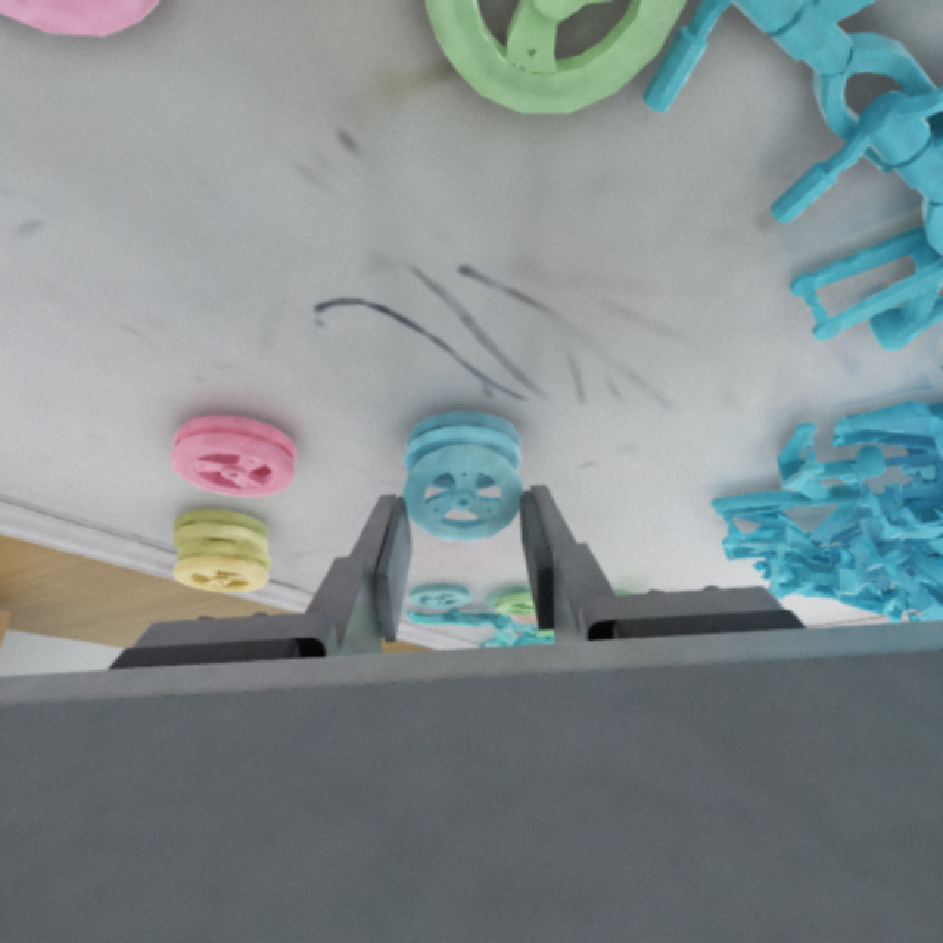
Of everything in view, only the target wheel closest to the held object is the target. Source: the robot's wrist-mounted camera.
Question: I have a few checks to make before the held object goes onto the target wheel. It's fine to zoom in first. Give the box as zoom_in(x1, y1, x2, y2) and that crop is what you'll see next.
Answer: zoom_in(370, 350, 570, 550)
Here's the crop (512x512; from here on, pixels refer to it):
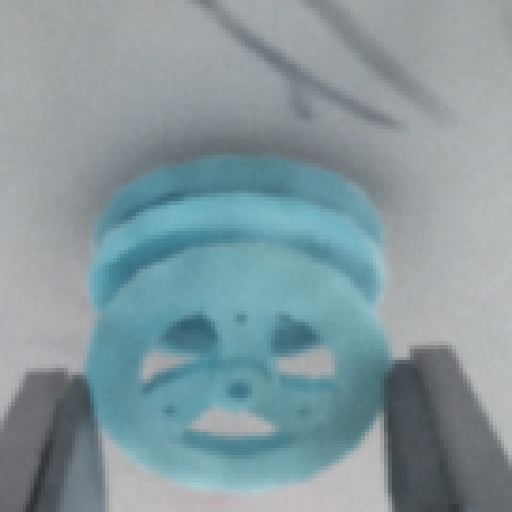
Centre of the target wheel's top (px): [237, 305]
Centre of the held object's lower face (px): [238, 358]
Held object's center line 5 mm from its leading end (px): [239, 390]
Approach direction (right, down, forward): [-0.02, -0.89, 0.46]
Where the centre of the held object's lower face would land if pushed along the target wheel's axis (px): [237, 307]

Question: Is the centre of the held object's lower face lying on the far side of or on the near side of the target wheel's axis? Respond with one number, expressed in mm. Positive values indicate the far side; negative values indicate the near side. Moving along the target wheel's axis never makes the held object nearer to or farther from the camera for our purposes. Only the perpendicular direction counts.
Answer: +0.5

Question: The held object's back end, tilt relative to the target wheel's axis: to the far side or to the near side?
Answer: Near side

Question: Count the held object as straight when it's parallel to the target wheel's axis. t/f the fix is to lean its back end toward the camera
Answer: false
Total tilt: 25°
